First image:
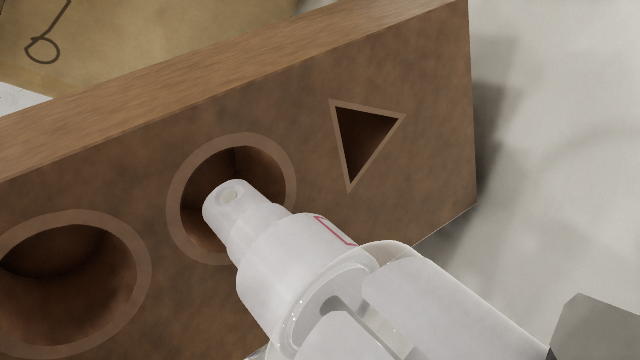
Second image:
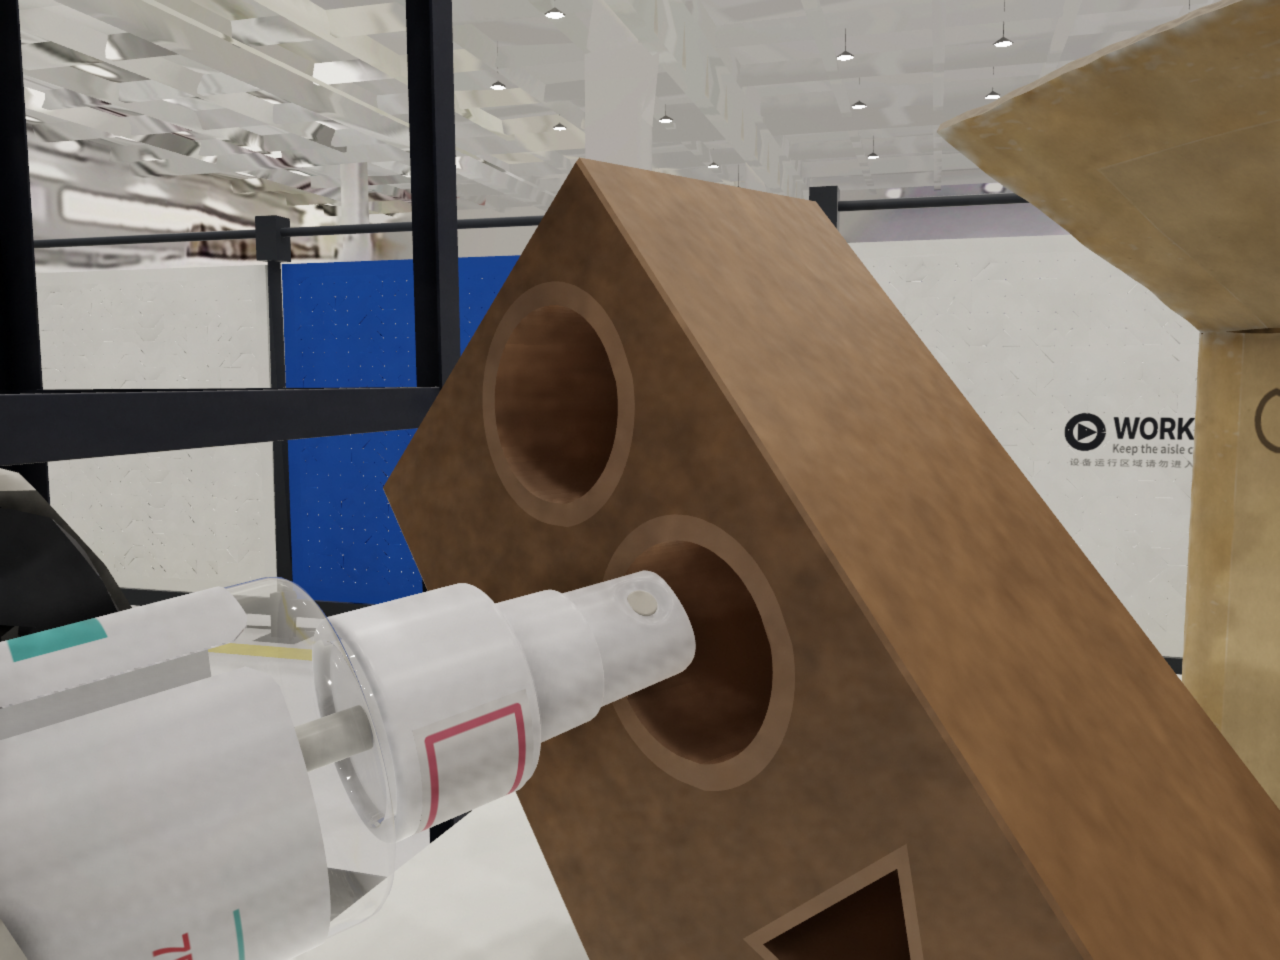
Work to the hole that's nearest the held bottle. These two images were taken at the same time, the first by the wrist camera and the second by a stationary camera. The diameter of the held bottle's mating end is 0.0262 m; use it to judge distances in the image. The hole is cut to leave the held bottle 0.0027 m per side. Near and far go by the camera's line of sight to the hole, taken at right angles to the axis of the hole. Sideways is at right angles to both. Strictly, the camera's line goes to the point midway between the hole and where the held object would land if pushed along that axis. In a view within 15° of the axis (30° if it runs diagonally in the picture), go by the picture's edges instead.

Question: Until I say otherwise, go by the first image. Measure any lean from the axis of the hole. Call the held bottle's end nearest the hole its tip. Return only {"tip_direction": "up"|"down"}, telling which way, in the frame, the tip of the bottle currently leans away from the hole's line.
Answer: {"tip_direction": "up"}

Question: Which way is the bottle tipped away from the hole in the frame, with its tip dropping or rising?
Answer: rising

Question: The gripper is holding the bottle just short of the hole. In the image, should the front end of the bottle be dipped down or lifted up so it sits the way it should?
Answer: down

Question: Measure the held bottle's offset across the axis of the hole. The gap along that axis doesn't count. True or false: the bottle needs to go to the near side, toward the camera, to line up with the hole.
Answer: False

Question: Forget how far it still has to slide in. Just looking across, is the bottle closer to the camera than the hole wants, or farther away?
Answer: closer

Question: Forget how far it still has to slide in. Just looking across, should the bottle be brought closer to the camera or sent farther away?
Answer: farther away

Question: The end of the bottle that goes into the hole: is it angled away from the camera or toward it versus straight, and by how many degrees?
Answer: Toward the camera, 11°

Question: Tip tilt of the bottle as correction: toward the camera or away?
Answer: As correction, the tip should be tilted 11° away from the camera.

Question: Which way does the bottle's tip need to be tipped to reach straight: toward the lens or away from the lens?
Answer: Away from the lens, by 11°.
